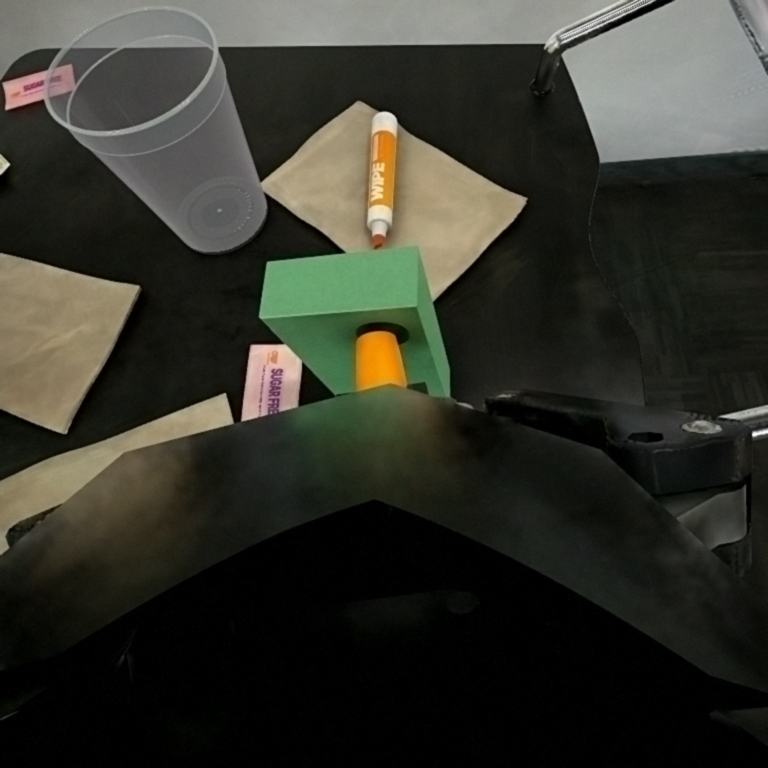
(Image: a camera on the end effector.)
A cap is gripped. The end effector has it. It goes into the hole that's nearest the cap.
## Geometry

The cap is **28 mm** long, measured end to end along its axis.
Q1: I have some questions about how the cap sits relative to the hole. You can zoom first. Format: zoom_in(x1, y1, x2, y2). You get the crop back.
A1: zoom_in(310, 270, 450, 410)
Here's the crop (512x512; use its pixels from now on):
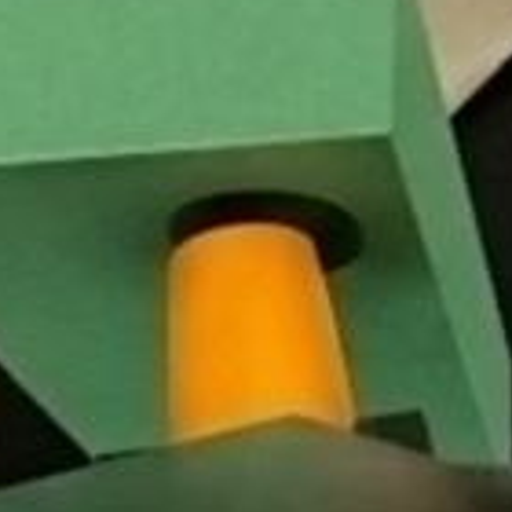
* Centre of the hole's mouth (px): (266,237)
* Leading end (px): (241,251)
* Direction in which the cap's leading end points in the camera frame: [-0.11, -0.95, 0.30]
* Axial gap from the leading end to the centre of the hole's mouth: 3.4 mm
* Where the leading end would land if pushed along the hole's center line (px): (243,221)
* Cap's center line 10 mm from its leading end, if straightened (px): (237,341)
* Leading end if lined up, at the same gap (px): (265,266)

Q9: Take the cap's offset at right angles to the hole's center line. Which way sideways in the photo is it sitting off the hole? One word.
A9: left

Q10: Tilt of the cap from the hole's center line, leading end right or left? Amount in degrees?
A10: 9° left

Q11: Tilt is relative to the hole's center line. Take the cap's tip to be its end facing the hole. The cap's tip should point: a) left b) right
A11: b

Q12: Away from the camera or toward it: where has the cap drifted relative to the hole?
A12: Toward it

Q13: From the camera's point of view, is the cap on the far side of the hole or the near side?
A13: The near side
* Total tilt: 9°
